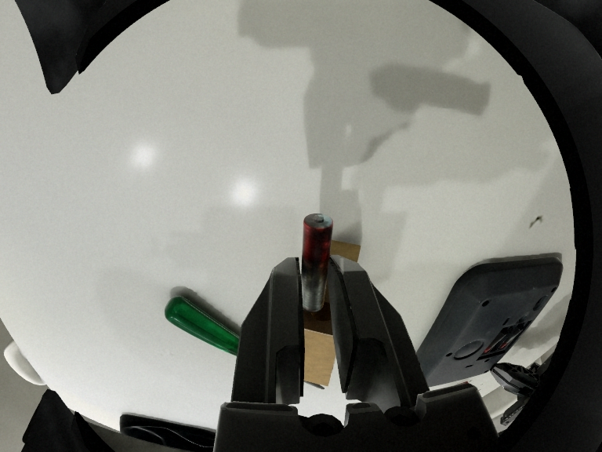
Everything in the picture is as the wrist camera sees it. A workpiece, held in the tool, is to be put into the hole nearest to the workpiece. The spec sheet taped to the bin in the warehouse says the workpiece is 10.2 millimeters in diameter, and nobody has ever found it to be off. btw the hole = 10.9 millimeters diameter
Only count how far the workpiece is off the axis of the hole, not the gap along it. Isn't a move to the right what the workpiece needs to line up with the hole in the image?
Yes

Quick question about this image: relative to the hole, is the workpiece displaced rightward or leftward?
It's displaced leftward.

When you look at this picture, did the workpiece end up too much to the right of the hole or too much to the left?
left

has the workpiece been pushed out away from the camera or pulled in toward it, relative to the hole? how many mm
pushed out away from the camera, 2.0 mm
